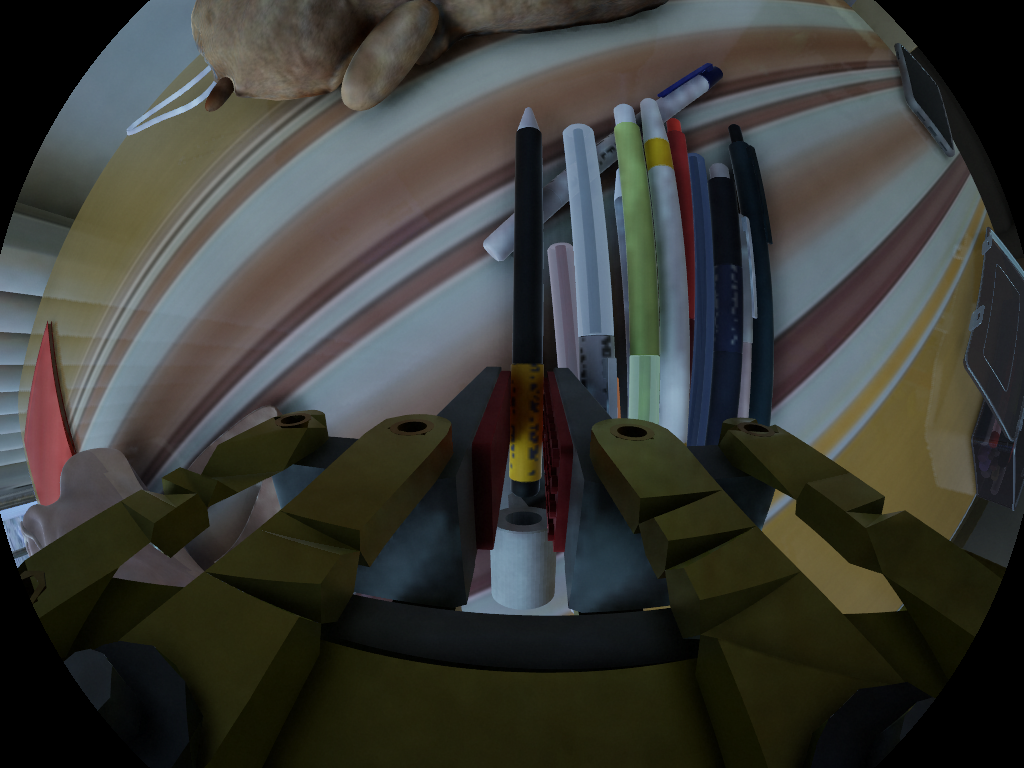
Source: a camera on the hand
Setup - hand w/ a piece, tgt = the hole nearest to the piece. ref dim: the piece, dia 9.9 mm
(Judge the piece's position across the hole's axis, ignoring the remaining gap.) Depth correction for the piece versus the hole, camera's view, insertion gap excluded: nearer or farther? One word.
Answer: nearer
